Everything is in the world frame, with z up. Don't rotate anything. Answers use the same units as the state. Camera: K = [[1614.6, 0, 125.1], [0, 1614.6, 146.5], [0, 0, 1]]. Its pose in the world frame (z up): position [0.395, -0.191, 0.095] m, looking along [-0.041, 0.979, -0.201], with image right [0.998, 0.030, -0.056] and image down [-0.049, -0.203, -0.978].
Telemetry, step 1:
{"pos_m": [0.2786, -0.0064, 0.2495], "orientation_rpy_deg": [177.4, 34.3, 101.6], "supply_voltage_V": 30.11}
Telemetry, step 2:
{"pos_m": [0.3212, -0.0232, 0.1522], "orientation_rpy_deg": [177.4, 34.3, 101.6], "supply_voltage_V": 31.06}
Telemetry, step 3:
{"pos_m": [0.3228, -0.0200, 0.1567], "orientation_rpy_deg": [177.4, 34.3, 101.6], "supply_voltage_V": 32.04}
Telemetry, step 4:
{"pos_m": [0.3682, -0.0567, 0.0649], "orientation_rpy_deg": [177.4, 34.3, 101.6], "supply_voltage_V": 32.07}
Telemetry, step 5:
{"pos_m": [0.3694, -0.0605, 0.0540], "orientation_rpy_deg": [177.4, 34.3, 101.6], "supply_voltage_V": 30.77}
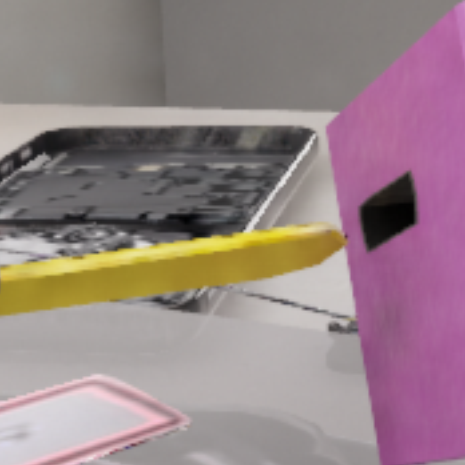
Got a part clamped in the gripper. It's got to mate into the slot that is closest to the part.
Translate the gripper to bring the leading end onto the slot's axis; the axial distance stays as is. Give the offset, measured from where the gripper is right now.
[-0.0003, 0.0011, 0.0021]
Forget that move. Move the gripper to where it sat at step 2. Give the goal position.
[0.3212, -0.0232, 0.1522]
